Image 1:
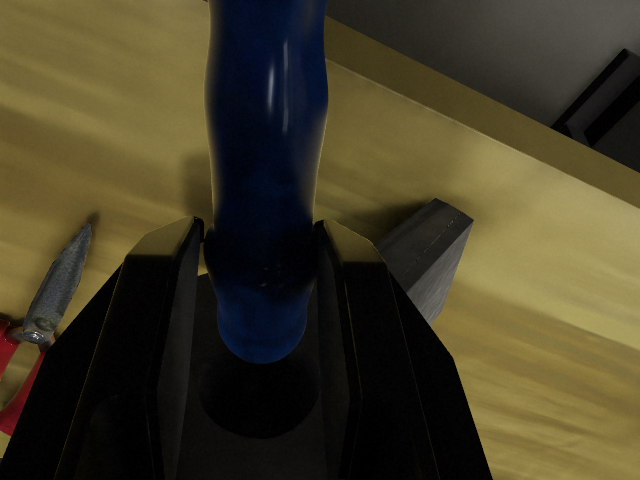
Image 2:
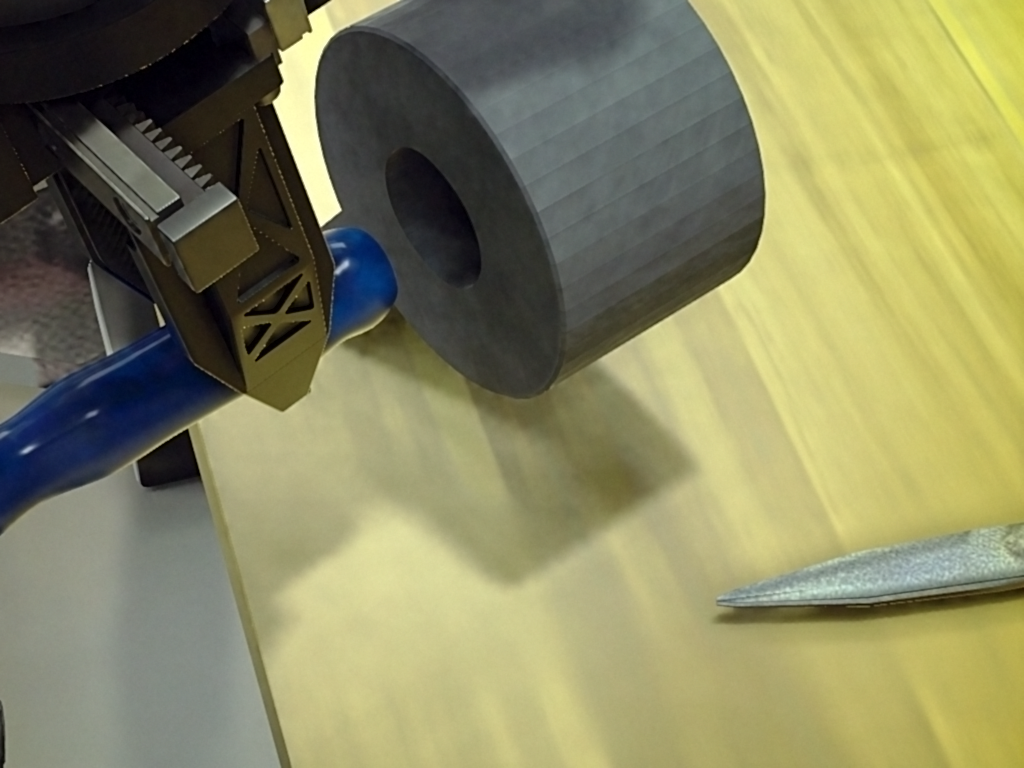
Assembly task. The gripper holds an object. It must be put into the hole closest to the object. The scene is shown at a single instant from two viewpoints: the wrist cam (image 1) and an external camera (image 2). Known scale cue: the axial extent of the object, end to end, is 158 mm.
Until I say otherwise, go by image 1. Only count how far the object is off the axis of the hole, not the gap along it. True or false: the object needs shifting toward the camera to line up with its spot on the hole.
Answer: True
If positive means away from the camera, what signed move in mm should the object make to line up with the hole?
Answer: -3.4 mm
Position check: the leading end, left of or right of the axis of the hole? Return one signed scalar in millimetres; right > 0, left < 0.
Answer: 0.3
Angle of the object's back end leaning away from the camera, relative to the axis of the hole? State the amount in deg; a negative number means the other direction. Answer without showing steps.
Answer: 1
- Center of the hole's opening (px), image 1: x=259, y=381
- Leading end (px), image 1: x=261, y=337
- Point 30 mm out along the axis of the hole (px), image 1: x=261, y=298
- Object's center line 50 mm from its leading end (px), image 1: x=266, y=149
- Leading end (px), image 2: x=375, y=263
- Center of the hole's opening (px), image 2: x=432, y=218
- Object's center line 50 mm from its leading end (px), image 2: x=133, y=400
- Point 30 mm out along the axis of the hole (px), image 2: x=292, y=295
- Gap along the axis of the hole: 12.6 mm
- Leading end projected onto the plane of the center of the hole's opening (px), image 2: x=432, y=231
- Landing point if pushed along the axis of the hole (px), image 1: x=261, y=369
